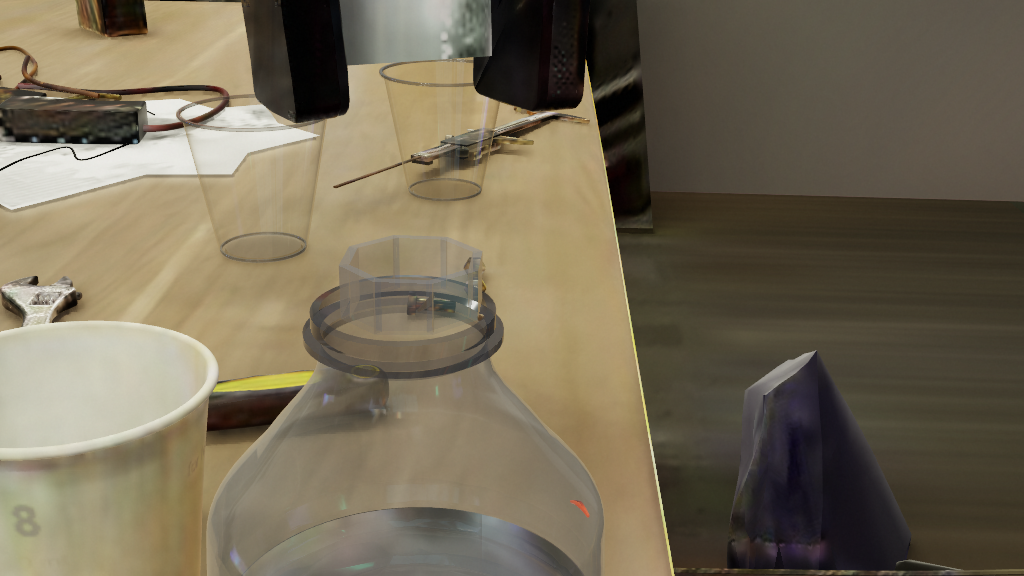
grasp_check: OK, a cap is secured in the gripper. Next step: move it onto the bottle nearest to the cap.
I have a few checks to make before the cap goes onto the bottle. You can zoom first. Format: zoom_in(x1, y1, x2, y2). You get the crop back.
zoom_in(240, 0, 680, 440)
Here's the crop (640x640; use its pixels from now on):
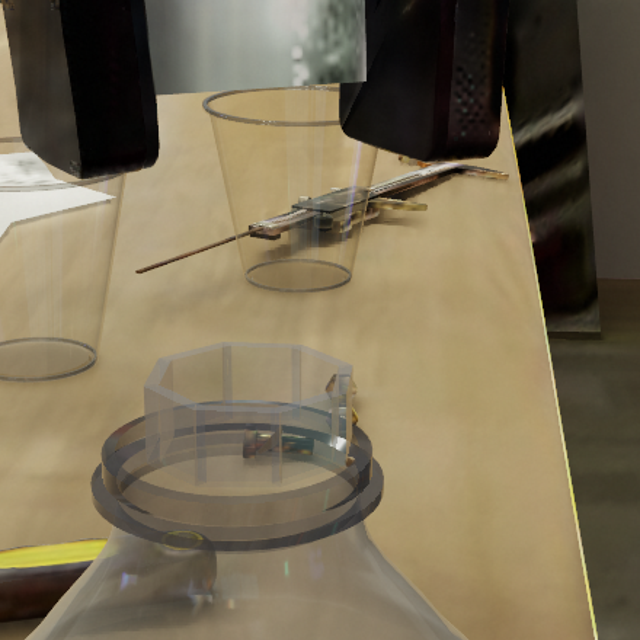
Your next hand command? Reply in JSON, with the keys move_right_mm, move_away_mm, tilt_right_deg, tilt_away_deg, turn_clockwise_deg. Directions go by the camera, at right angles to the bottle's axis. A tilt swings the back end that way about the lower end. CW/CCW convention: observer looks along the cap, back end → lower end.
{"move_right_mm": 1.3, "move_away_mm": -3.9, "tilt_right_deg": 4, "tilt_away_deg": -11, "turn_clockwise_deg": 0}
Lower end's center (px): (231, 90)
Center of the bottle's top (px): (249, 375)
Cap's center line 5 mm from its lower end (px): (227, 37)
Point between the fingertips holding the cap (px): (254, 158)
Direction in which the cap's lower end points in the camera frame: [0.06, 0.98, 0.20]
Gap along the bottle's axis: 27.7 mm
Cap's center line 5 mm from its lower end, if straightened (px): (231, 37)
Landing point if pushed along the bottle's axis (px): (236, 362)
